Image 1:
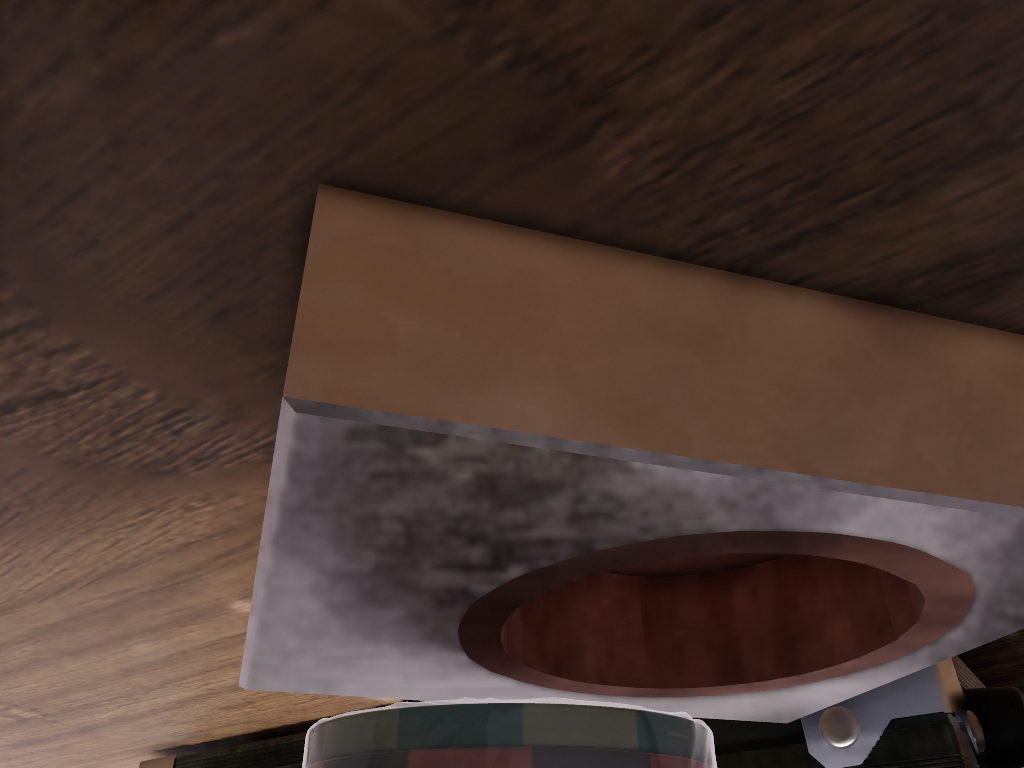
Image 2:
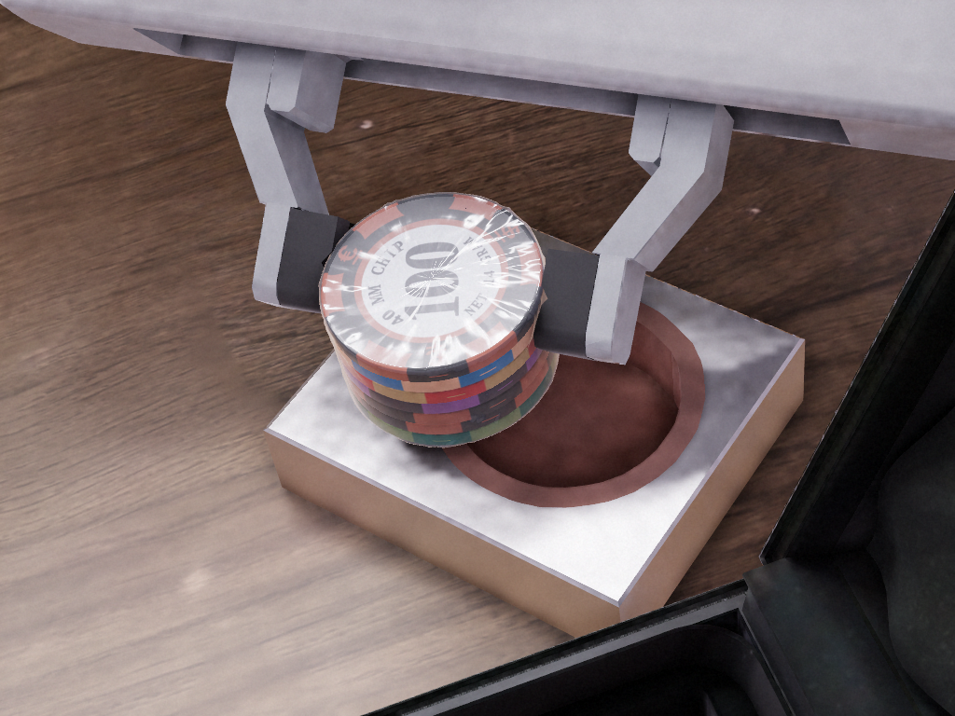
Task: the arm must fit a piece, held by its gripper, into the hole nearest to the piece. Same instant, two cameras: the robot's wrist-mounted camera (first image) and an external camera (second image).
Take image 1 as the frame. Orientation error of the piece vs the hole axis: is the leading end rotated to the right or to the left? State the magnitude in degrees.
1° right

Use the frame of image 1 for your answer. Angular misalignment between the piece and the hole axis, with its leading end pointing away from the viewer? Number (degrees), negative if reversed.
-4

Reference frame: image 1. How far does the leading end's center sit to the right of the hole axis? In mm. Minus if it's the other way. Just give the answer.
-21.2
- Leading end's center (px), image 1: [509, 729]
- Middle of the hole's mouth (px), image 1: [705, 634]
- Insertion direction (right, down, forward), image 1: [-0.01, -0.82, 0.57]
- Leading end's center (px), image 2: [452, 358]
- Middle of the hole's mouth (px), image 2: [566, 393]
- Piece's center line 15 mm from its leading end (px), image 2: [439, 310]
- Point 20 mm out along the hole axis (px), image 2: [558, 325]
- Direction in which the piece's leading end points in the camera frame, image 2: [0.14, 0.58, 0.80]
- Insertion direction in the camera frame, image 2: [0.11, 0.63, 0.77]
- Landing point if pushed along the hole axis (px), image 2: [458, 386]
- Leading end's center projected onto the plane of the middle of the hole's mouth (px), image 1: [508, 644]

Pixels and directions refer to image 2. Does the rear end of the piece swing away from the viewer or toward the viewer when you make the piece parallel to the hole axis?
Away

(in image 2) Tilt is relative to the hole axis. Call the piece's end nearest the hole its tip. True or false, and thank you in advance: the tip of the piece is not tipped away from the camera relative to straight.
False
